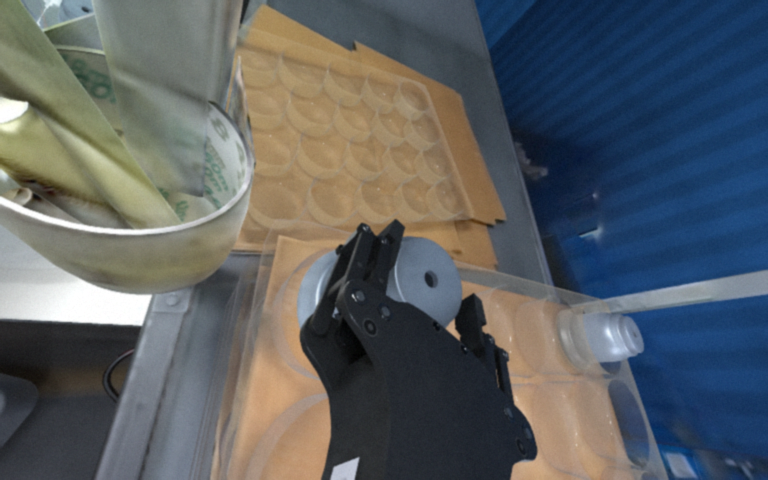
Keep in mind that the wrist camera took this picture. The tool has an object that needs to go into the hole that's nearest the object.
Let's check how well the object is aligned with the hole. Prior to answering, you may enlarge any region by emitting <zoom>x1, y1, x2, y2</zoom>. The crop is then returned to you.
<zoom>170, 130, 470, 430</zoom>
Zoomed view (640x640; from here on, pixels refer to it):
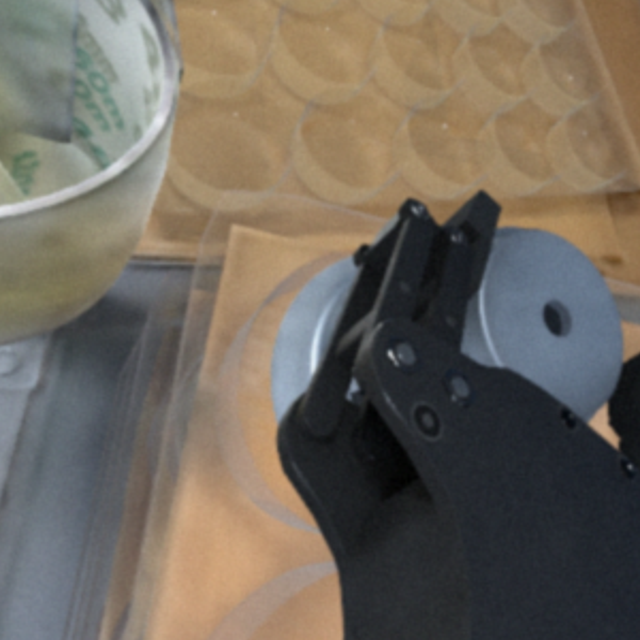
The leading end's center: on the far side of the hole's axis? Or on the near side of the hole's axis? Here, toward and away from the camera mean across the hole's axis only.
far side
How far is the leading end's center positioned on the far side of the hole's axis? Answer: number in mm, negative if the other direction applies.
+4
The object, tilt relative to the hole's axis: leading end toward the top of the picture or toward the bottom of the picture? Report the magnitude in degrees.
0.0°
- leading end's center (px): (398, 376)
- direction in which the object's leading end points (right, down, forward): [-0.56, 0.36, 0.75]
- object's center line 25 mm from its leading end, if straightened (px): (434, 363)
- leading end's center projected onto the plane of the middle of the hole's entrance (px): (395, 377)
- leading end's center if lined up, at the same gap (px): (387, 381)
